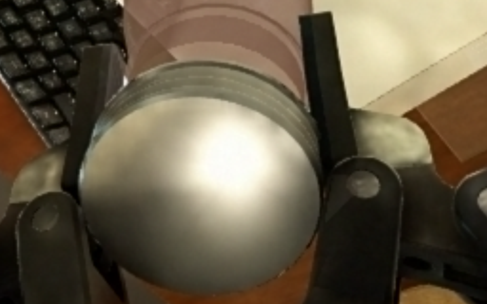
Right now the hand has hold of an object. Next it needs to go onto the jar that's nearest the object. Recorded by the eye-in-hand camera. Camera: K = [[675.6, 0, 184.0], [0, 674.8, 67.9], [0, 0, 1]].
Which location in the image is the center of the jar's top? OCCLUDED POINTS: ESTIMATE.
(210, 123)
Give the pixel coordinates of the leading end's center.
(206, 165)
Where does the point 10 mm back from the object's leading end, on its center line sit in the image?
(202, 197)
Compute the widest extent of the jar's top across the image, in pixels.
186 px
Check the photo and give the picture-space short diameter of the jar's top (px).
150 px
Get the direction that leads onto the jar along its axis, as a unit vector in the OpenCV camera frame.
[0.09, -0.53, 0.84]
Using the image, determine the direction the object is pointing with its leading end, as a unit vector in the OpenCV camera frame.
[0.10, -0.43, 0.90]
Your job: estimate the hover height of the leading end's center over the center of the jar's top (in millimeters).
10.6 mm
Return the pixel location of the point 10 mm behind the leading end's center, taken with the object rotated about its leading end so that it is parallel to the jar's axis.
(202, 203)
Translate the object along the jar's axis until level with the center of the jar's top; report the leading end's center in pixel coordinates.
(209, 130)
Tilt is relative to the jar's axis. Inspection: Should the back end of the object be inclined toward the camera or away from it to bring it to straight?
The back end should be inclined 7° away from the camera.
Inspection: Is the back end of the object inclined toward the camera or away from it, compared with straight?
The back end is inclined 7° toward the camera.
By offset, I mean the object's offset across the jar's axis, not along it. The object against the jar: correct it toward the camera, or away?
toward the camera
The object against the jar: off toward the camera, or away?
away
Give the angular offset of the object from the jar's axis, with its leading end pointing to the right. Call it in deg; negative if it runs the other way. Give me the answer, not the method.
1
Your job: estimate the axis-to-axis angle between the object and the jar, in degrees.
7°
